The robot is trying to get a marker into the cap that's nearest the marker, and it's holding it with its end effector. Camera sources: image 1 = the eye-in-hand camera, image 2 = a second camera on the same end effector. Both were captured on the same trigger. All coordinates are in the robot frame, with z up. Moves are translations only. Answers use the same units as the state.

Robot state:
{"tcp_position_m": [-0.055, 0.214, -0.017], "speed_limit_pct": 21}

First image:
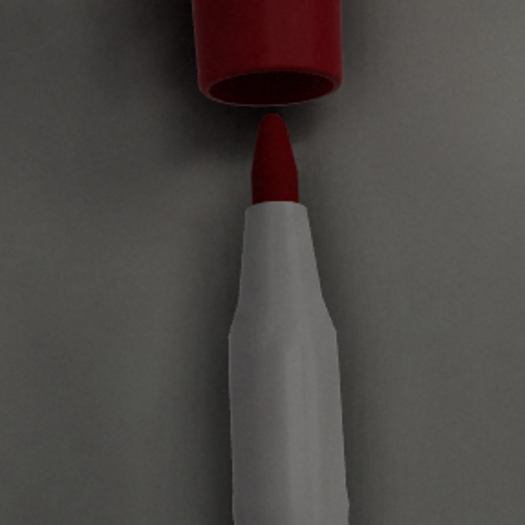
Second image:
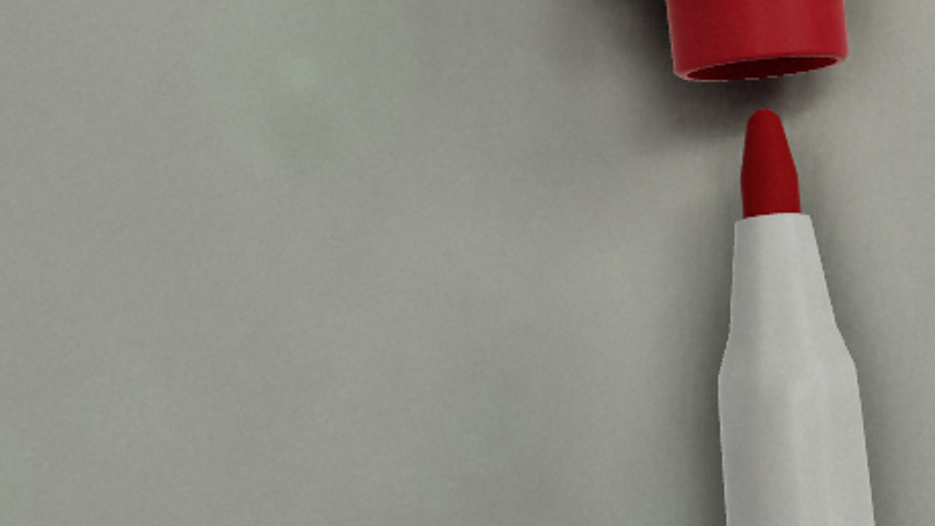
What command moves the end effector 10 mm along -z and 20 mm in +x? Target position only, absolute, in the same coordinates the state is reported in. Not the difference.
[-0.035, 0.214, -0.027]
